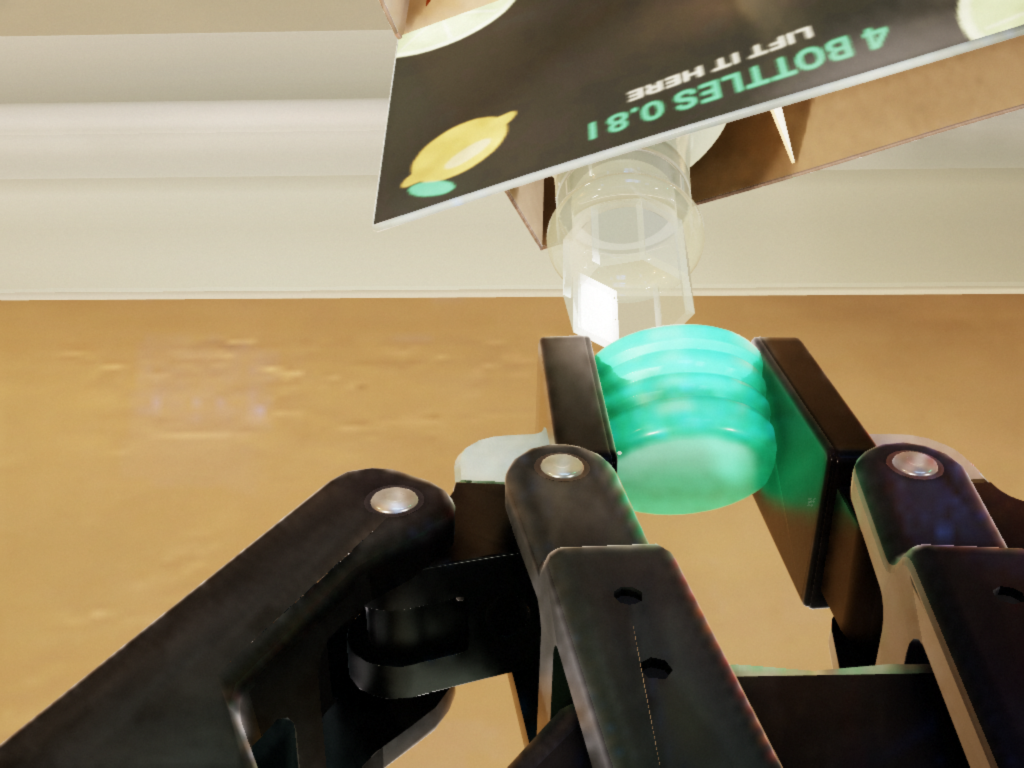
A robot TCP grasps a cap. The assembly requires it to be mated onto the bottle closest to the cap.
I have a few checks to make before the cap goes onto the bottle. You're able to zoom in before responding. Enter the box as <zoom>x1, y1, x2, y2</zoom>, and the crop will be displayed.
<zoom>510, 180, 920, 590</zoom>
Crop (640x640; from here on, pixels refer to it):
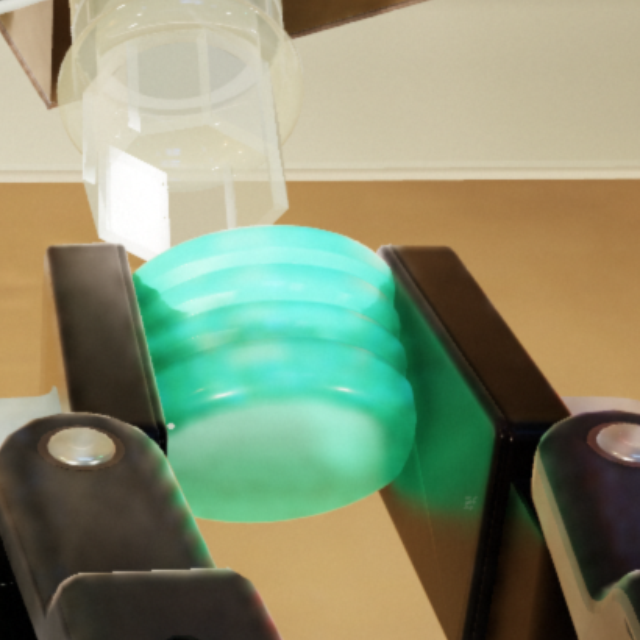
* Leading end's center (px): [252, 300]
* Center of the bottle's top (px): [186, 193]
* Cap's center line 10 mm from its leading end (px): [263, 396]
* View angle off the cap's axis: 58 deg
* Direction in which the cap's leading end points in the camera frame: [-0.03, -0.85, 0.53]
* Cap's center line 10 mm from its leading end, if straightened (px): [259, 381]
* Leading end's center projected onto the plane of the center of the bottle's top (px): [240, 175]
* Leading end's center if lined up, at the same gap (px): [193, 318]
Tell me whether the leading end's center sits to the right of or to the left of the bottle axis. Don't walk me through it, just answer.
Right
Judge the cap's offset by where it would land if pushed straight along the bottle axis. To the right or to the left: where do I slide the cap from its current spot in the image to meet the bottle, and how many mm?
To the left, 5.4 mm
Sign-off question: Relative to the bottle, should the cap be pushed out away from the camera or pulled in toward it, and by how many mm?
Out away from the camera, 1.8 mm
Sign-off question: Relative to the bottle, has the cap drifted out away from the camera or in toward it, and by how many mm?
In toward the camera, 1.8 mm
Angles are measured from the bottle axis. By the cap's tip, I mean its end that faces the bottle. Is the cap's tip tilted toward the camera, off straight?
Yes.
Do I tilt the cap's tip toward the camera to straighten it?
No.
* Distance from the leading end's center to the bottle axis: 5.7 mm
